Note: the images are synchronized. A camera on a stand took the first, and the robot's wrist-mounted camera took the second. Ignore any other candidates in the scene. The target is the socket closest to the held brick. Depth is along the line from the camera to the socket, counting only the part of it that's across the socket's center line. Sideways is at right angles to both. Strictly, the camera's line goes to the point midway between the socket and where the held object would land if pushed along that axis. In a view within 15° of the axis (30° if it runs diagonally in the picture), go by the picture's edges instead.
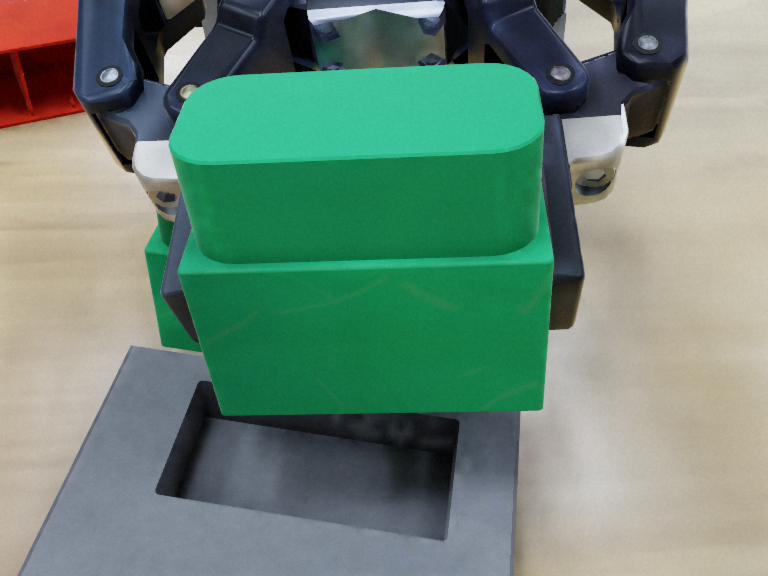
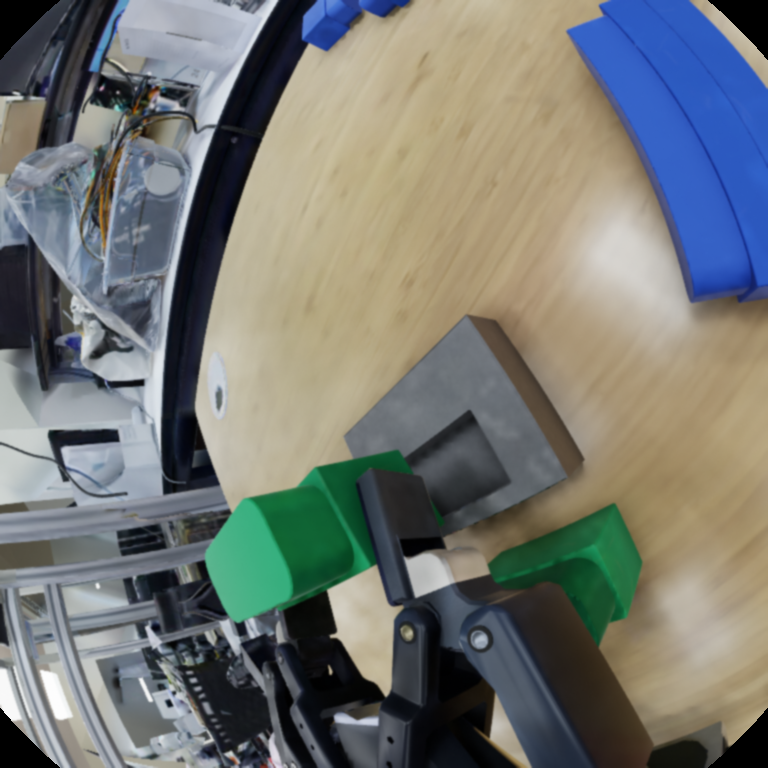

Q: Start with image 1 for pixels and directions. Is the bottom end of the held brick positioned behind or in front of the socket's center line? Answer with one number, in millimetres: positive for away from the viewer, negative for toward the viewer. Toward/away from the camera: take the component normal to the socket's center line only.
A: 3

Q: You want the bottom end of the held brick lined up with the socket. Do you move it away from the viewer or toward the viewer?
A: toward

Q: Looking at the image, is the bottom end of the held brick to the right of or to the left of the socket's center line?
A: right

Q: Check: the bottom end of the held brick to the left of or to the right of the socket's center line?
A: right

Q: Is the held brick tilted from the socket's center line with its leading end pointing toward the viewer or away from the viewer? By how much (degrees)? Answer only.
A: toward, 2°

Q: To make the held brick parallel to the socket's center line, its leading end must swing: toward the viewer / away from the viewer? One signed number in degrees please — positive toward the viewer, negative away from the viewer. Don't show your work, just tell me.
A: -2

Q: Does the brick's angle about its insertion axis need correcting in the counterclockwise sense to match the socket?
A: No.

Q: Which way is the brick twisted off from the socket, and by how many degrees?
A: Counterclockwise, 6°

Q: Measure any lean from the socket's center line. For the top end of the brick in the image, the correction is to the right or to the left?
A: right

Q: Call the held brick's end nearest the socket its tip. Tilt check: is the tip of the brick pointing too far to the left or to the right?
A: right
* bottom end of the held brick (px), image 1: (383, 355)
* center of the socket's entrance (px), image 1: (314, 455)
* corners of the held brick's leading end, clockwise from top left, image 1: (246, 307), (530, 299), (543, 411), (220, 416)
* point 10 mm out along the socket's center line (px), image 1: (314, 428)
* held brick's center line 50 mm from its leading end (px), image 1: (360, 151)
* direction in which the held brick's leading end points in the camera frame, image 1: [0.08, 0.74, 0.67]
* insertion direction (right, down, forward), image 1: [-0.06, 0.72, 0.69]
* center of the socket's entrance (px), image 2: (436, 479)
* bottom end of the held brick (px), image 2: (369, 523)
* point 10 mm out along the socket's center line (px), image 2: (421, 486)
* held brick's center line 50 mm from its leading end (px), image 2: (260, 564)
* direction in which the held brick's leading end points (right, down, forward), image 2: [0.63, 0.01, 0.78]
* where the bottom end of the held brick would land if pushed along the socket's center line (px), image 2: (421, 500)
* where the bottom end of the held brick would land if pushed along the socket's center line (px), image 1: (375, 447)

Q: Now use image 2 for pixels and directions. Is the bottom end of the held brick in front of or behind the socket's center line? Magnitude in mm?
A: behind, 13 mm

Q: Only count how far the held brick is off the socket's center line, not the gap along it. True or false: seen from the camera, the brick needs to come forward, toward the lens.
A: True
